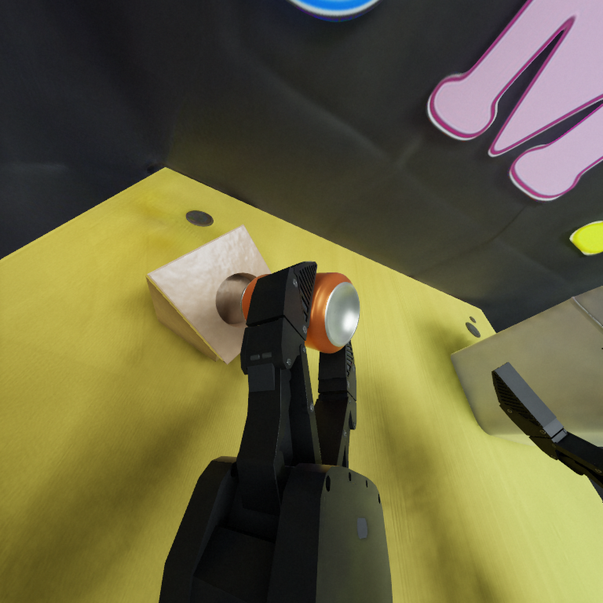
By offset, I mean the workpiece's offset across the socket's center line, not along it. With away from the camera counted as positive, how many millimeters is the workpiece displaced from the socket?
8 mm
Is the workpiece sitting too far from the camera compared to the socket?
Yes
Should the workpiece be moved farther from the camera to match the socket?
No
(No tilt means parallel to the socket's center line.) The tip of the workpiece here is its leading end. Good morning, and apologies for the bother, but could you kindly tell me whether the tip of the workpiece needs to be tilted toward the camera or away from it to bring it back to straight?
Away
